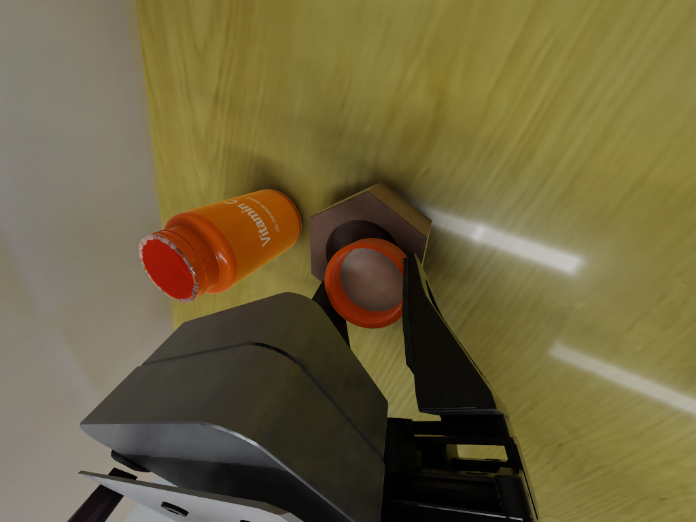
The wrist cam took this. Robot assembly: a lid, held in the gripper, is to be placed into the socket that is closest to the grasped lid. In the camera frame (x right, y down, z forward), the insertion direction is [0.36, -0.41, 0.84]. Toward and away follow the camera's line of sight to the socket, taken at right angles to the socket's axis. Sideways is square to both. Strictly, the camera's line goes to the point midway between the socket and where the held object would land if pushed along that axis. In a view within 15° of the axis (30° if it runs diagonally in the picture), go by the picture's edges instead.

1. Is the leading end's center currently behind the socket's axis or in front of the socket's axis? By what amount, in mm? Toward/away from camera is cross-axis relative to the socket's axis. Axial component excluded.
2 mm behind
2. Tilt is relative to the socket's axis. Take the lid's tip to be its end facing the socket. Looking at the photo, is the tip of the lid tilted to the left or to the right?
To the right.
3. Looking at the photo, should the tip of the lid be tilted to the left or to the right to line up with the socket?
To the left.
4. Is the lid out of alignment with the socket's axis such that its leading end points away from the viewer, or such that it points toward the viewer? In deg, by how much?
9.3 deg away
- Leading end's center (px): (374, 277)
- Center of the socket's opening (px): (361, 258)
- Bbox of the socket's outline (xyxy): [325, 219, 401, 292]
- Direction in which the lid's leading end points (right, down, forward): [0.37, -0.24, 0.90]
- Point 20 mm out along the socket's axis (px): (350, 272)
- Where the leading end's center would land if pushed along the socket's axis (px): (376, 272)
